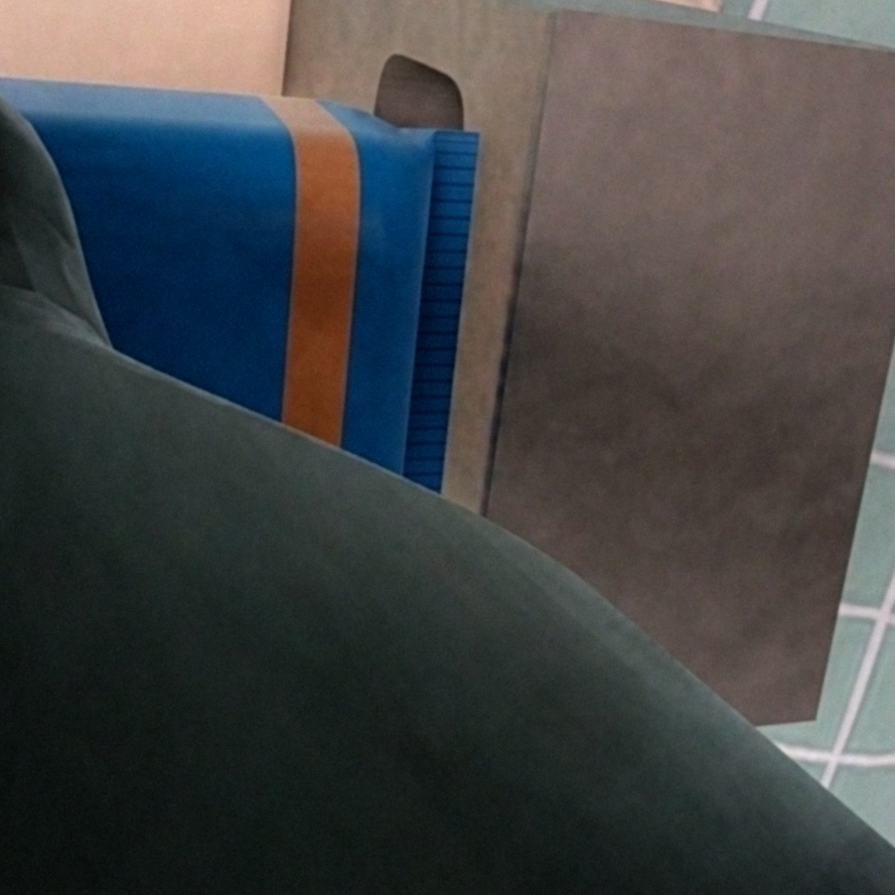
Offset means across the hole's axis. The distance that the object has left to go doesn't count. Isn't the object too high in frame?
No
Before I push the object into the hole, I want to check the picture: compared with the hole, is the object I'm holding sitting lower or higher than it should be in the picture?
lower
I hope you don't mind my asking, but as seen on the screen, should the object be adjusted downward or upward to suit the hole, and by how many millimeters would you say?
Upward, 10.0 mm
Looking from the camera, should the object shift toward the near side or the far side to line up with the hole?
Far side
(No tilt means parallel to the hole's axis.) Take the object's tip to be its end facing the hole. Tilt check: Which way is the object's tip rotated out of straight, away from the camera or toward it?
The tip is rotated 3° toward the camera.
